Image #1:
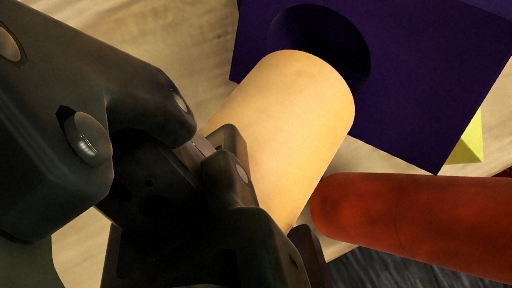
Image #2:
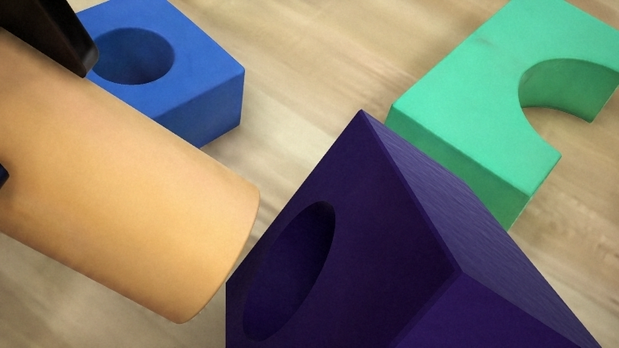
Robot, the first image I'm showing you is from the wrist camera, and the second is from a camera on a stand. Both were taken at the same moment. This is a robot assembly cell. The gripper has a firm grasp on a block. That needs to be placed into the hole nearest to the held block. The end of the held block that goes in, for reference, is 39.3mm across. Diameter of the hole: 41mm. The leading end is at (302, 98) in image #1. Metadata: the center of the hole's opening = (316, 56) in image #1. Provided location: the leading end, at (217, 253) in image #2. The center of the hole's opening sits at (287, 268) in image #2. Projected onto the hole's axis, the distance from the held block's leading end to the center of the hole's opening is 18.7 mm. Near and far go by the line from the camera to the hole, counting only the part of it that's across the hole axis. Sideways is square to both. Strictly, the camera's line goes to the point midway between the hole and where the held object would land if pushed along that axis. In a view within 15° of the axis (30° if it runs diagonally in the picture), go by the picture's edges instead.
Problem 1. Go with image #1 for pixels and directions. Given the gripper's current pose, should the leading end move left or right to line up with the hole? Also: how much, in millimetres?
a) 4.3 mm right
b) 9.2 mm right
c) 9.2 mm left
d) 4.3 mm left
d

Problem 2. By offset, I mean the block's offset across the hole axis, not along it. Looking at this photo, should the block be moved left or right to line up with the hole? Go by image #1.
It should be moved left.

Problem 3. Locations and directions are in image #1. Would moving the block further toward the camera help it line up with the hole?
Yes

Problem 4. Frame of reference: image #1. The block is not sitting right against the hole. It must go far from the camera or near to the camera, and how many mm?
Near to the camera, by 3.3 mm.
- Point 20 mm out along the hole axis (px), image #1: (294, 87)
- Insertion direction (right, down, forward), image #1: [0.44, -0.62, 0.65]
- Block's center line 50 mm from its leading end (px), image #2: (30, 147)
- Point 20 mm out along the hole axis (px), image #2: (222, 231)
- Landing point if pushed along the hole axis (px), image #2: (278, 287)
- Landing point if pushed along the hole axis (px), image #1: (322, 69)
